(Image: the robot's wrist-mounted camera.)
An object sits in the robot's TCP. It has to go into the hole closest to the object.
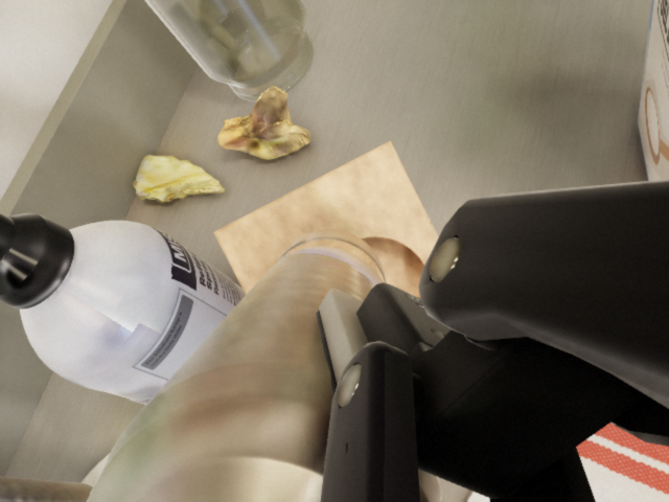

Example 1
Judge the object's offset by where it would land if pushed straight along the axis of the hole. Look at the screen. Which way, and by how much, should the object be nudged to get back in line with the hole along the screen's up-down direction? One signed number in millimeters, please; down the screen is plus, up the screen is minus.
+6.3 mm

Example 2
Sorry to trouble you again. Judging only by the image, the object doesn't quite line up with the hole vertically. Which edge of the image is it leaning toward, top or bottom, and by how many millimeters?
Top, 6.3 mm

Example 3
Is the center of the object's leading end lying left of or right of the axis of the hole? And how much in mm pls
22.0 mm left

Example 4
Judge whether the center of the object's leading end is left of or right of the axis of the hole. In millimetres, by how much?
22.0 mm left

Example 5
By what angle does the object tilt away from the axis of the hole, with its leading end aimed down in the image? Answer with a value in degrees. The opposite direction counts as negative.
-1

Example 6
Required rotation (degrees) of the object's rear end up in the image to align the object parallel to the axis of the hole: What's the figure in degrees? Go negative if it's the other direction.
1

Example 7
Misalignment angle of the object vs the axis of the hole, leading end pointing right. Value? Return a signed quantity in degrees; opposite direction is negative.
-5

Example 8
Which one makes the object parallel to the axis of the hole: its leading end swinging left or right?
Right
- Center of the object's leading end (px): [330, 282]
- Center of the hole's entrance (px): [375, 291]
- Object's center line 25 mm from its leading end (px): [327, 293]
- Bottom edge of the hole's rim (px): [374, 345]
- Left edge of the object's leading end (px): [276, 282]
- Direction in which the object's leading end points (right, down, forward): [0.04, -0.14, 0.99]

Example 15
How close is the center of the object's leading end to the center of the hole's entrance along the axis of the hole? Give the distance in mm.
Can't tell exactly from nearly end-on: roughly 0 to 16 mm. A look from the side would help.
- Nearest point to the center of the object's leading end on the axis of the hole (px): [374, 296]
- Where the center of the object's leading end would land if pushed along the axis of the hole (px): [333, 278]
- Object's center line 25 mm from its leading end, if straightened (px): [323, 293]
